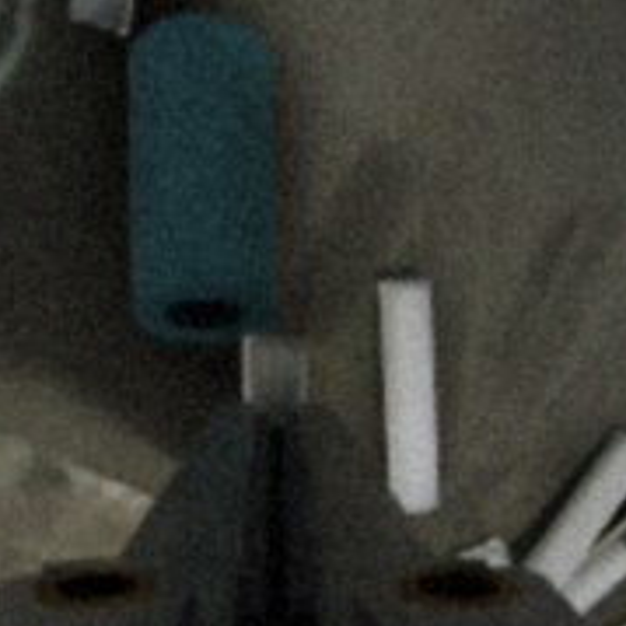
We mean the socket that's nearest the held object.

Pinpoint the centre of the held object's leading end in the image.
(274, 334)
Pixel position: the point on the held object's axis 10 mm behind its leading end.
(274, 416)
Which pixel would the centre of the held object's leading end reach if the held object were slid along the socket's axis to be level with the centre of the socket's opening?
(273, 307)
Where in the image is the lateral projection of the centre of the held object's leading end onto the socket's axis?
(204, 342)
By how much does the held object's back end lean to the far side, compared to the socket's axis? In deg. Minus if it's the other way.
20
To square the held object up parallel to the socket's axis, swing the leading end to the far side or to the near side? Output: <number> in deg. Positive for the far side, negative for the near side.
20
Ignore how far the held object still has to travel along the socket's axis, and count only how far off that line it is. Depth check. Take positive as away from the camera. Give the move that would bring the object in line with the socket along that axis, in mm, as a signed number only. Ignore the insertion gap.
+2
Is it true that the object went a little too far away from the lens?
No
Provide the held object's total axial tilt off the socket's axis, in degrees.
20 deg
